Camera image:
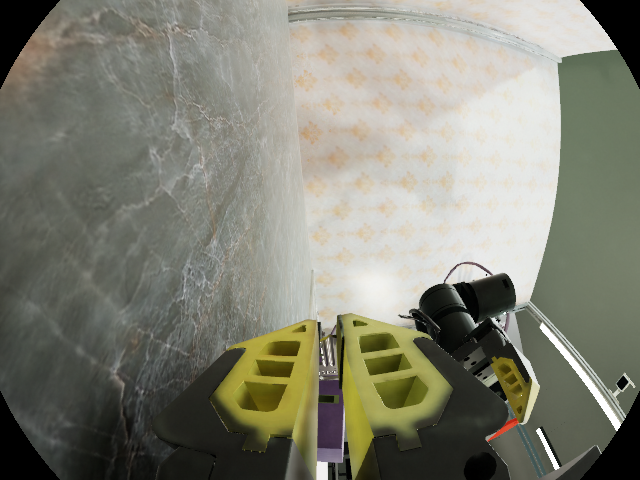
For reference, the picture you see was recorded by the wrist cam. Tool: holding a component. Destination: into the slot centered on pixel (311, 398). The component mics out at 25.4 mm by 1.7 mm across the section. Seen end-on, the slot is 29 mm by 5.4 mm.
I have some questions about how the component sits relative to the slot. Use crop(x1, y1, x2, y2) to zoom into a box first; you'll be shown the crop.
crop(230, 270, 400, 440)
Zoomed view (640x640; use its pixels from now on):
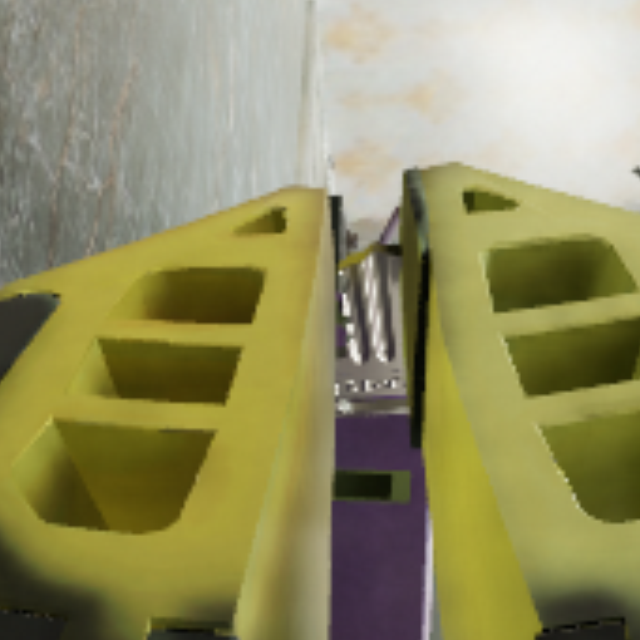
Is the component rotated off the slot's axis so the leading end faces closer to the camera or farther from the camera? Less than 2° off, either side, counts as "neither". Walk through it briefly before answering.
If it were straight, the component would be seen about 32° from end-on
It's seen about 20° from end-on
Its rear end leans 32 - 20 = 12° closer to the camera, so its leading end points farther from the camera
Final answer: farther
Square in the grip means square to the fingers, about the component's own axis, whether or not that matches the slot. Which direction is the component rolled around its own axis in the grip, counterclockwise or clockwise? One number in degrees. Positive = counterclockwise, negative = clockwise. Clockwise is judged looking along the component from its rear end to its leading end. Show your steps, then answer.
Across its leading end, its midline runs from (322, 413) to (455, 403)
Square in the fingers, that would run from (322, 413) to (455, 404)
So it's rolled about 1° counterclockwise
Final answer: 1
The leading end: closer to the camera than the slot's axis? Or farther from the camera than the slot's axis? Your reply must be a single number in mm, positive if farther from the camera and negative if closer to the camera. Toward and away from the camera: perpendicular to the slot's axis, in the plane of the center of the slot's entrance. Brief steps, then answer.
Leading end at (388, 409), slot at (307, 483)
Gap along the axis ≈ 25.9 mm
Pushed straight in, it lands at (395, 484)
Its miss has a component of 14.2 px closer to the camera
Scale that way ≈ 4.84 px/mm
Offset = 14.2 / 4.84 = 2.9 mm
Final answer: -2.9
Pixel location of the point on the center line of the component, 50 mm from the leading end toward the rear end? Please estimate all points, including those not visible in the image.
(373, 254)
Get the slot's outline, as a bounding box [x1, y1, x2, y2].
[222, 464, 392, 499]
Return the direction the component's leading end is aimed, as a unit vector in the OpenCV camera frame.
[0.08, 0.79, 0.61]
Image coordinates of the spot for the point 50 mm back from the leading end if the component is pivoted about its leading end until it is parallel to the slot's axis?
(368, 180)
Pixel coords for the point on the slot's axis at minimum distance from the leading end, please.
(289, 408)
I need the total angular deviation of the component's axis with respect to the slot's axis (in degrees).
12°
